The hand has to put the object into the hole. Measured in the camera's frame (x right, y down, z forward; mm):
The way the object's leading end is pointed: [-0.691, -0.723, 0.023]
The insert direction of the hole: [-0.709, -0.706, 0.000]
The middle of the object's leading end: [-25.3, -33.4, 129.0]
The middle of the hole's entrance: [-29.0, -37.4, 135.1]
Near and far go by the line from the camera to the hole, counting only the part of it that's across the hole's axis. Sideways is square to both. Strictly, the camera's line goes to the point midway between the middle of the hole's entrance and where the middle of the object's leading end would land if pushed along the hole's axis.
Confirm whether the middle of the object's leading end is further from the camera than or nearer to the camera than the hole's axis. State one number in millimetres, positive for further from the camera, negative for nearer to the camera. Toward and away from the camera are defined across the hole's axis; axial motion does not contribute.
-6.1
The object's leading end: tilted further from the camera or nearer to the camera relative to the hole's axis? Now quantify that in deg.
1 degree further
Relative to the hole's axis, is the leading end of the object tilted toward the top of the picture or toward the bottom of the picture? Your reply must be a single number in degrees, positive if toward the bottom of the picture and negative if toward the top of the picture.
-1
